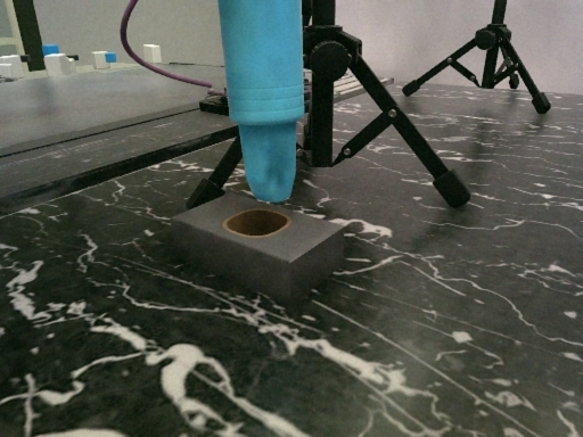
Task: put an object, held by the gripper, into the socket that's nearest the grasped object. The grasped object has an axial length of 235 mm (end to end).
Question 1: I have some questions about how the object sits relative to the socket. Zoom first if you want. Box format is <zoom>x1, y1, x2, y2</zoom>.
<zoom>70, 0, 350, 280</zoom>
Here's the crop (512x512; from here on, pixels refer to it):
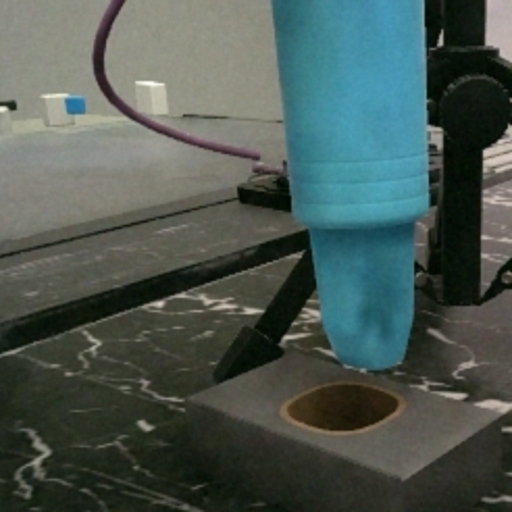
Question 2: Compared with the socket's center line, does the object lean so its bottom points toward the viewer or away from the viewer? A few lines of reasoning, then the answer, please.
If it were straight, the object would be seen about 68° from end-on
It's seen about 71° from end-on
Its top leans 71 - 68 = 3° away from the viewer, so its bottom points toward the viewer
So: toward
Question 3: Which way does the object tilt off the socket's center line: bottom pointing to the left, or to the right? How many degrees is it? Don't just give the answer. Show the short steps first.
Bottom at (370, 360)
50 mm back along its center line: (357, 152)
If it were straight, that would be at (364, 154)
The difference has a component of 6.4 px to the left
At about 4.42 px/mm, that's 6.4 / 4.42 = 1.4 mm
Its top leans asin(1.4 / 50) = 2° that way, so its bottom points to the right
So: right, 2 degrees
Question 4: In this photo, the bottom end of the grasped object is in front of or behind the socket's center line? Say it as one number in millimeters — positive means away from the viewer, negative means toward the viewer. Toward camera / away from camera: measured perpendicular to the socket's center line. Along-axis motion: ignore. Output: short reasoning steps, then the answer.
Bottom at (370, 360), socket at (343, 406)
Gap along the axis ≈ 11.7 mm
Pushed straight in, it lands at (371, 403)
Its miss has a component of 2.3 px away from the viewer
Scale that way ≈ 1.65 px/mm
Offset = 2.3 / 1.65 = 1.4 mm
So: 1.4
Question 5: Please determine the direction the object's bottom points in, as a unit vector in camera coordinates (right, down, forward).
[0.04, 0.93, 0.37]
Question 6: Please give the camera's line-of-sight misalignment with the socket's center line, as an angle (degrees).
65 degrees
